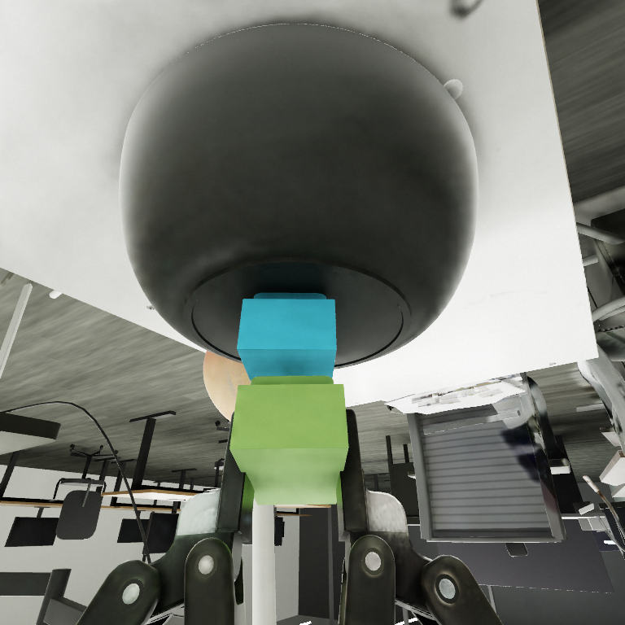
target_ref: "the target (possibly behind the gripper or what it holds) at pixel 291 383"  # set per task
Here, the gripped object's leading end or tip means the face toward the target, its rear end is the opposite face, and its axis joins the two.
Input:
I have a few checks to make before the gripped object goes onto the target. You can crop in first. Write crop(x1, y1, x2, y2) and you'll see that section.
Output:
crop(220, 310, 440, 530)
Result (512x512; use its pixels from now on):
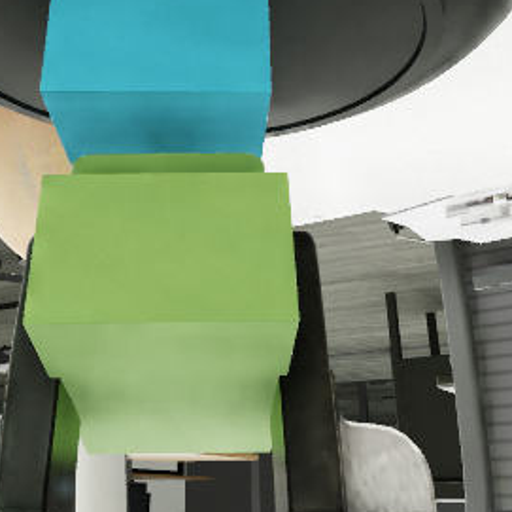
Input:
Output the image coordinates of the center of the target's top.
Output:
(166, 171)
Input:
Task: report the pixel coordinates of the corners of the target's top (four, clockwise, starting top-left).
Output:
(36, 91), (272, 91), (254, 226), (95, 225)
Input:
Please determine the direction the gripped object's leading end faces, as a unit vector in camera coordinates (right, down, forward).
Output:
[-0.01, -0.77, 0.64]
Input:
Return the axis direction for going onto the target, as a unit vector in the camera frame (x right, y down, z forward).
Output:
[0.01, -0.86, 0.51]
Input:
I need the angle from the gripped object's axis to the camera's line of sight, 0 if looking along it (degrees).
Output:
66°
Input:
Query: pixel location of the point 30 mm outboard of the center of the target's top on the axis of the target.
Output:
(160, 361)
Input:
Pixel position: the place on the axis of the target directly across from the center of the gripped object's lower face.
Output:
(164, 244)
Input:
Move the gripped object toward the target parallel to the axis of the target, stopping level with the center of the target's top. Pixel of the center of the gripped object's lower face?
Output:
(177, 171)
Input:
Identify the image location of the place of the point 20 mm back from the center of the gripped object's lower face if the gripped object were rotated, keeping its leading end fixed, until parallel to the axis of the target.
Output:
(171, 377)
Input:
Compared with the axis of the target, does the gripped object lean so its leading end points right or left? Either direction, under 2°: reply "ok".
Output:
ok
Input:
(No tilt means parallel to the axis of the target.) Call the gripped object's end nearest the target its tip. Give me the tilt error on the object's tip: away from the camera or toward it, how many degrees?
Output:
Away from the camera, 9°
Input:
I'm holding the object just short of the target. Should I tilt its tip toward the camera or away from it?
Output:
Toward the camera.
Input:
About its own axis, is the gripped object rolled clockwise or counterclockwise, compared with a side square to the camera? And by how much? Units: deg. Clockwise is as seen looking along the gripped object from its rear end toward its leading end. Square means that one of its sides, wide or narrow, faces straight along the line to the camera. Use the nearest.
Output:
counterclockwise, 3°
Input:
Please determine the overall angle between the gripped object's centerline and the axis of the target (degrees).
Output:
9°
